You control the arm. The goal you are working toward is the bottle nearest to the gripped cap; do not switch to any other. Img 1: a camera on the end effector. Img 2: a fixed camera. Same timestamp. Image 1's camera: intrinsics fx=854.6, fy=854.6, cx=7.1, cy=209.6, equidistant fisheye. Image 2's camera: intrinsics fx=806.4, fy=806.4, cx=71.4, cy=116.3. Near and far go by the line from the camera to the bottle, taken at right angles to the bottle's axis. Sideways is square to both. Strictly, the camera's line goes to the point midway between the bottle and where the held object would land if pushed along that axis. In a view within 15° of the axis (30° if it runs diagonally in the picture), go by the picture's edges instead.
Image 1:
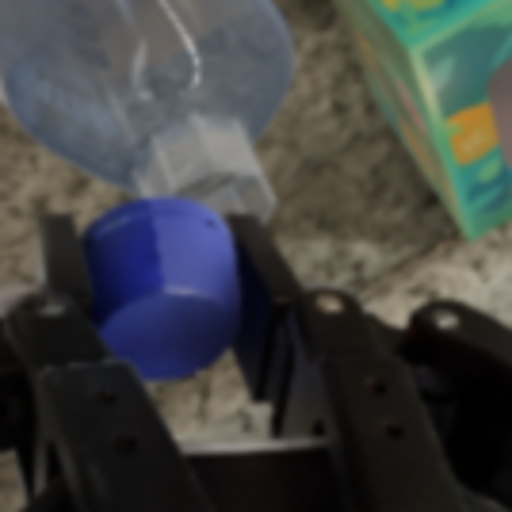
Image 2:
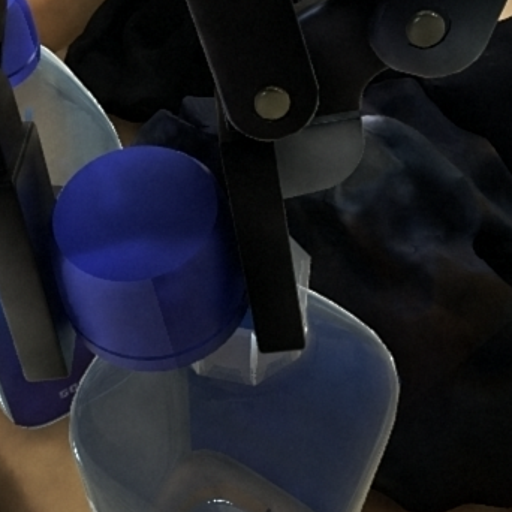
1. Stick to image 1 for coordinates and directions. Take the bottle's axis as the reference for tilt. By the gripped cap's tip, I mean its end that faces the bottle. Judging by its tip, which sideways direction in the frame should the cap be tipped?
Left
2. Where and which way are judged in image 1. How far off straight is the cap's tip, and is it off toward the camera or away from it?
2°, away from the camera
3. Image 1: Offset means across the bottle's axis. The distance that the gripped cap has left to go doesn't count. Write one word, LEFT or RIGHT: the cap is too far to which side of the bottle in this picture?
LEFT
